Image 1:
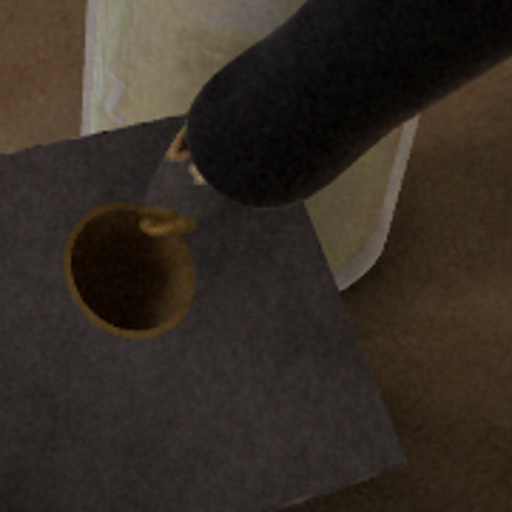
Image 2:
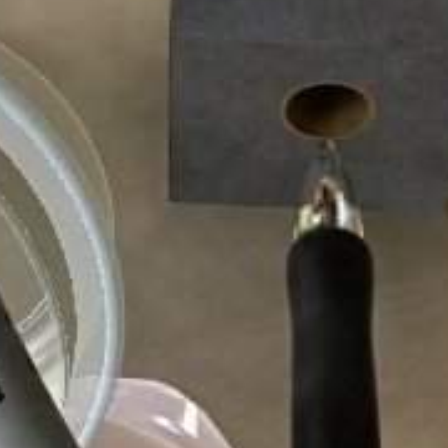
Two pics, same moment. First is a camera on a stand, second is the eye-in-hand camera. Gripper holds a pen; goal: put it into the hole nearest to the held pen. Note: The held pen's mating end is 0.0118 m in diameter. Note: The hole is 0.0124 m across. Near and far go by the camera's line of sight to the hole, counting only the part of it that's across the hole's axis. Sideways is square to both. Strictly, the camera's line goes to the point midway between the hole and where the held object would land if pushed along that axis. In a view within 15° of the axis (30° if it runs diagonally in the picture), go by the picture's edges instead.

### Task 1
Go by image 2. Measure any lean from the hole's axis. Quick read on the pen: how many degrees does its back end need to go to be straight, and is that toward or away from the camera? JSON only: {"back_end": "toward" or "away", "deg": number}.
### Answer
{"back_end": "away", "deg": 4}
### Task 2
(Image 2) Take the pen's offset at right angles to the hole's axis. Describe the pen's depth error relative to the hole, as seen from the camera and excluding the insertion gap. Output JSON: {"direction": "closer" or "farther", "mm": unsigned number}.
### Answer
{"direction": "closer", "mm": 2.8}
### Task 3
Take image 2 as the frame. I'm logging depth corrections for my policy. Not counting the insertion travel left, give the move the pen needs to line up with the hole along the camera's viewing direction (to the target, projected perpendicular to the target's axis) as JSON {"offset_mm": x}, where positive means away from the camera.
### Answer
{"offset_mm": 2.8}
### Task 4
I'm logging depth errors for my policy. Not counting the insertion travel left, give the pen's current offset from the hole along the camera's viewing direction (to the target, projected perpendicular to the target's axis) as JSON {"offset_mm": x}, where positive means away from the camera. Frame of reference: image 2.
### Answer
{"offset_mm": -2.8}
